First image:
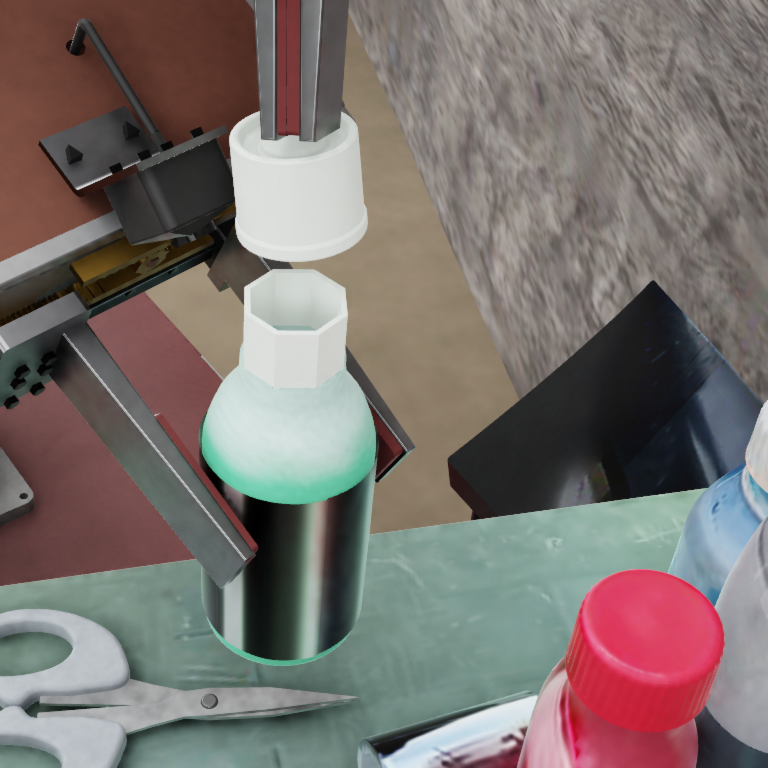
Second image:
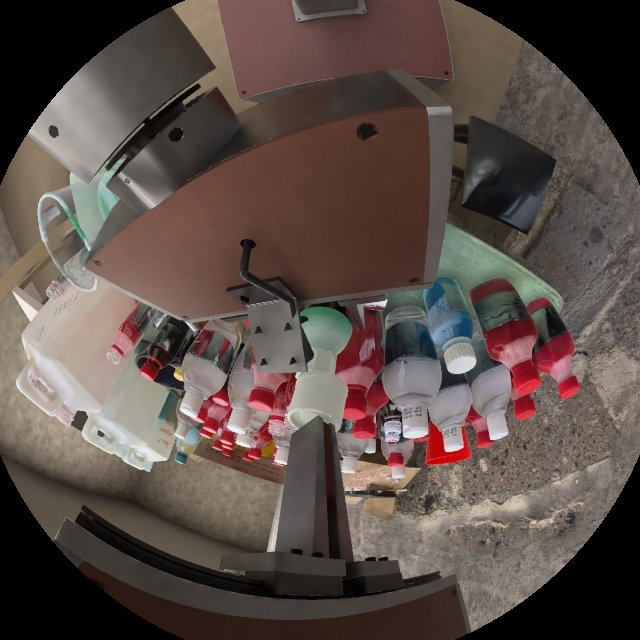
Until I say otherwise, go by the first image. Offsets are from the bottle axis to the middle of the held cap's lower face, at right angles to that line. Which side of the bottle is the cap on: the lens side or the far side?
the far side
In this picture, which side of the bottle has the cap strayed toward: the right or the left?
It has strayed toward the right.
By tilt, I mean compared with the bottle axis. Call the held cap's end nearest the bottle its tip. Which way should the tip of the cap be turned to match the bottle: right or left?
Left
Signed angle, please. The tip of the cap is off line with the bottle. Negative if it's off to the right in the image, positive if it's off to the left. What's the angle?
-7°
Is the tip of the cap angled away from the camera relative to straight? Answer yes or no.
no
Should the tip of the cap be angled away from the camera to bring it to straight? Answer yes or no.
yes
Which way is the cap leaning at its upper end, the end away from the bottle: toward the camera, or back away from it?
Back away from it
